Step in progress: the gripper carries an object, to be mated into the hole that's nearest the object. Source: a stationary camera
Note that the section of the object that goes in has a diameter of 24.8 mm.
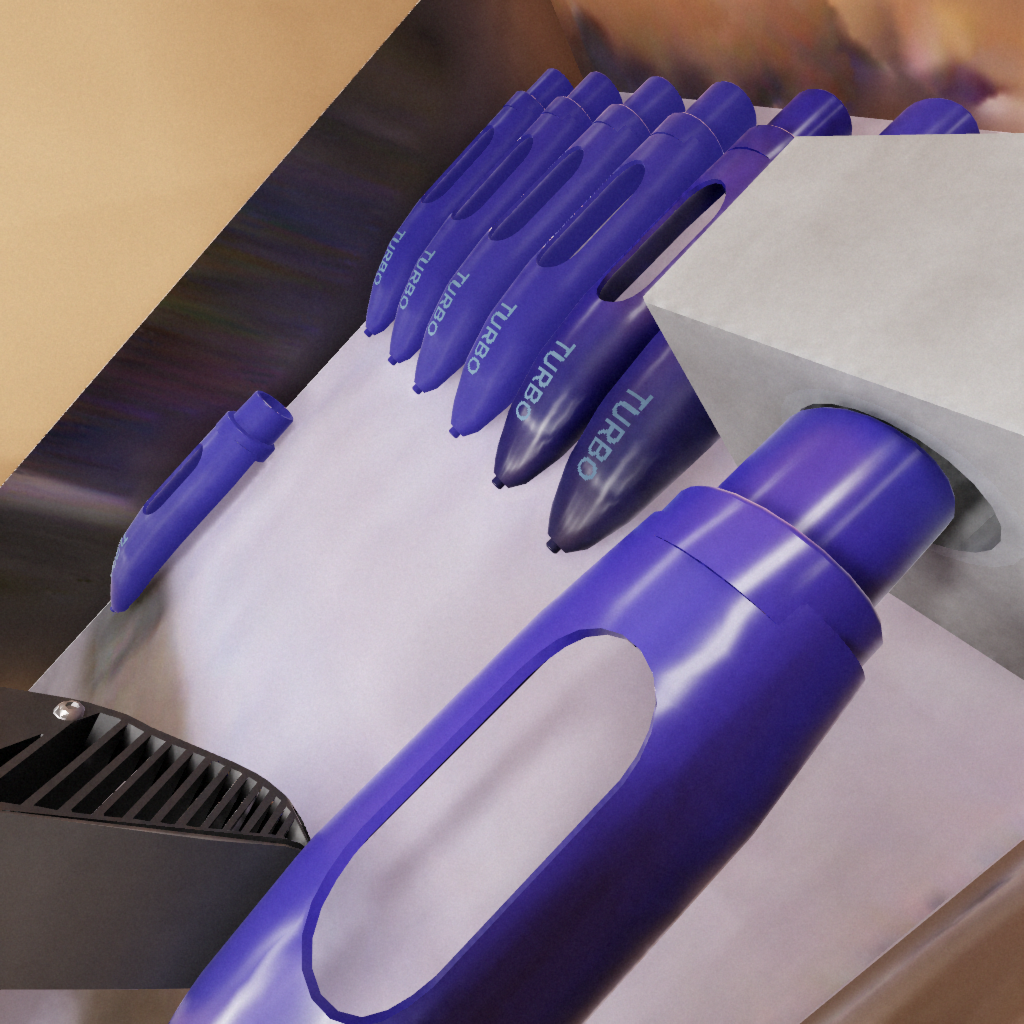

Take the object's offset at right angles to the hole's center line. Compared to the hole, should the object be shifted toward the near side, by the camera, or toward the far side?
Toward the far side, 4.8 mm.

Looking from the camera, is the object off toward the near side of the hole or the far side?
Near side

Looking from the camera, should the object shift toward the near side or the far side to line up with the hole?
Far side

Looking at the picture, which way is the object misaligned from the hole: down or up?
Up

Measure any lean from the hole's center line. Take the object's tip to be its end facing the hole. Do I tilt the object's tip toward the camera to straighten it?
Yes.

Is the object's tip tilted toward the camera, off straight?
No.

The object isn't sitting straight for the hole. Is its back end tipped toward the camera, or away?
Toward
